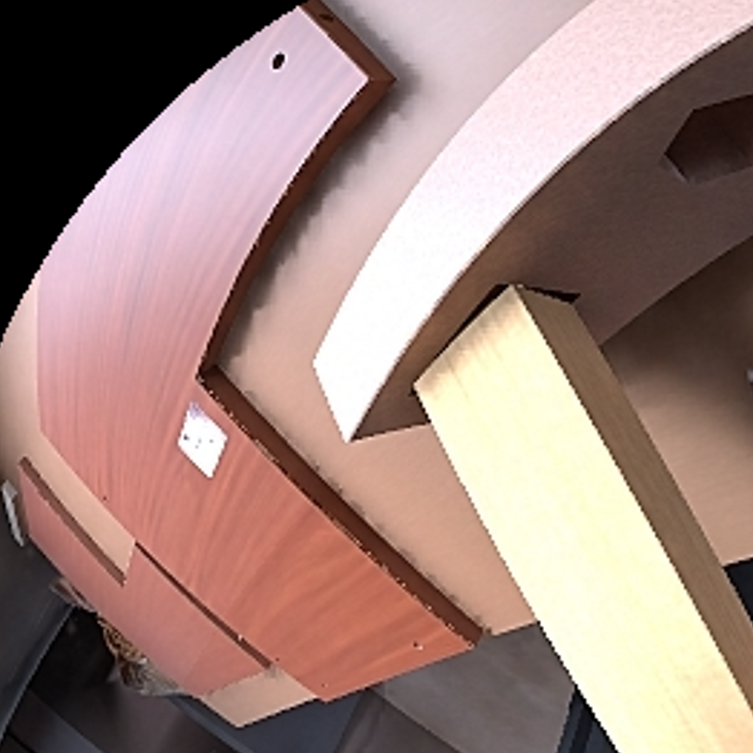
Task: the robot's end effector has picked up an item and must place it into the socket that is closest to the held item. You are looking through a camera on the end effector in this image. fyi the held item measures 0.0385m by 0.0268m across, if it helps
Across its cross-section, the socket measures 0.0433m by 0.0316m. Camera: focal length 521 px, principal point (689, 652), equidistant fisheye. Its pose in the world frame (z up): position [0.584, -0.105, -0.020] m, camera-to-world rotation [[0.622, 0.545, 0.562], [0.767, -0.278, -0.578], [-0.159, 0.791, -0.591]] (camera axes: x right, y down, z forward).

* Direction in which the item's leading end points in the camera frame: [-0.48, -0.85, -0.20]

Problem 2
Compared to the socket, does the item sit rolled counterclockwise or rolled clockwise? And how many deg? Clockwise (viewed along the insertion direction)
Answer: Clockwise, 9°
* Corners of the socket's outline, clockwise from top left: (496, 283), (581, 294), (489, 385), (407, 396)

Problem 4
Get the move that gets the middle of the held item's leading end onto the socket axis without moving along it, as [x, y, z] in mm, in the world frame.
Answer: [0.8, -1.5, -1.4]

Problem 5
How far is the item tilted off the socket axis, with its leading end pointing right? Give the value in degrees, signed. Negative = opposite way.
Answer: 0

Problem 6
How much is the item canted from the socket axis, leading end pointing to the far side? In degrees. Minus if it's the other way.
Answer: 1
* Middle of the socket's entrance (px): (491, 342)
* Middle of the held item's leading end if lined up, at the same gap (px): (492, 344)

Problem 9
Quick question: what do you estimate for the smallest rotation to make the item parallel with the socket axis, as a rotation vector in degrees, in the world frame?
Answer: [0, 1, -1]

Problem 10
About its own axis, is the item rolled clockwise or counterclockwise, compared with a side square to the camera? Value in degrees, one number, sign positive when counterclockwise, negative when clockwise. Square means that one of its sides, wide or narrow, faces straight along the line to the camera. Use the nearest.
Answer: 30
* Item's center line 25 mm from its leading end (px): (532, 414)

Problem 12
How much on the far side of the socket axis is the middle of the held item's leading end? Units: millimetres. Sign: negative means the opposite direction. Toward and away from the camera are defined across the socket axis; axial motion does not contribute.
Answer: -2

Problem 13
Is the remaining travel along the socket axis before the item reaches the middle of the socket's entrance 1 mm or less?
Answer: Yes
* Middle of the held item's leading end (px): (491, 340)
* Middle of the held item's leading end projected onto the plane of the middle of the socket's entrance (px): (490, 338)
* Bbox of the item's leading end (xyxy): [412, 282, 572, 385]
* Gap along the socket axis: 1 mm
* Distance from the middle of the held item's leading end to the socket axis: 2 mm
